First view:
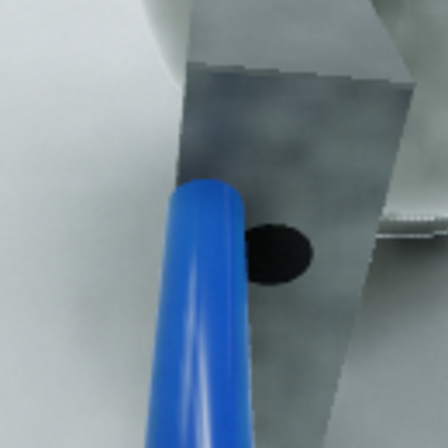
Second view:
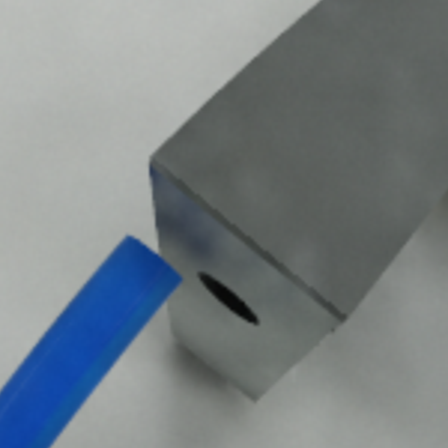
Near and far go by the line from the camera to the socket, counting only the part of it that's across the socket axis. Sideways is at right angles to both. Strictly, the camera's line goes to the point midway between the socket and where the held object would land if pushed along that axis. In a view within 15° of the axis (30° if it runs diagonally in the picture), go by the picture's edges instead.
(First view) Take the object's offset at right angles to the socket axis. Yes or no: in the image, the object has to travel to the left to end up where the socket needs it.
No

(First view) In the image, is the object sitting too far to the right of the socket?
No

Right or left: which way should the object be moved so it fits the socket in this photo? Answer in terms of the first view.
right

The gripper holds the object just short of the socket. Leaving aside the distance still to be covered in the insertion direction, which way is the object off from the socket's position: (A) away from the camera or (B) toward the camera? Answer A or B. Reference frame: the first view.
B

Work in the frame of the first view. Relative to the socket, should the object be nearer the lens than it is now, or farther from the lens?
Farther

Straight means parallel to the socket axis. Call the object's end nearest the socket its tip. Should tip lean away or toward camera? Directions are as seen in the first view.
away

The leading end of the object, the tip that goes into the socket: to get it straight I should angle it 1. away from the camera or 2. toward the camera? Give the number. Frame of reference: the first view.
1
